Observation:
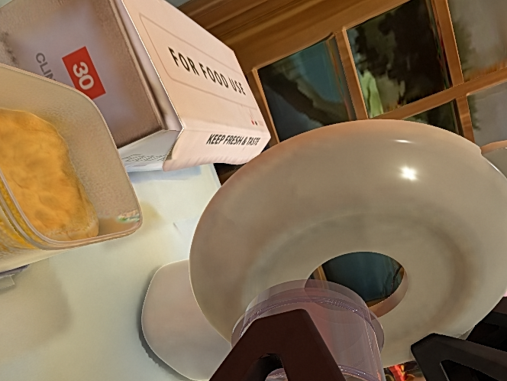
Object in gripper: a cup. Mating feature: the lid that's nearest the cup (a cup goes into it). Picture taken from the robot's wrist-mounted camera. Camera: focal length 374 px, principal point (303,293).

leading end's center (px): (307,323)
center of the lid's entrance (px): (357,302)
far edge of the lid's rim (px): (362,360)
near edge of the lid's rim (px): (351,211)
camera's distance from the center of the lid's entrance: 15.8 cm
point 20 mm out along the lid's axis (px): (365,341)
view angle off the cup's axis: 51°
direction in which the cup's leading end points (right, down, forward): [-0.02, -0.73, 0.68]
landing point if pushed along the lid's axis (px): (302,264)
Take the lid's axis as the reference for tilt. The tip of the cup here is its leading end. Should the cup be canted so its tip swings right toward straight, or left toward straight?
Left
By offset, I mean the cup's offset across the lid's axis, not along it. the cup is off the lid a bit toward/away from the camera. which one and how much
toward, 25.6 mm
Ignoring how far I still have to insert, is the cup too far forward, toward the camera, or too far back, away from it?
It's too far forward.
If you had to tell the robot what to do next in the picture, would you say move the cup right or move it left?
I'd say move it right.
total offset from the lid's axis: 32.1 mm
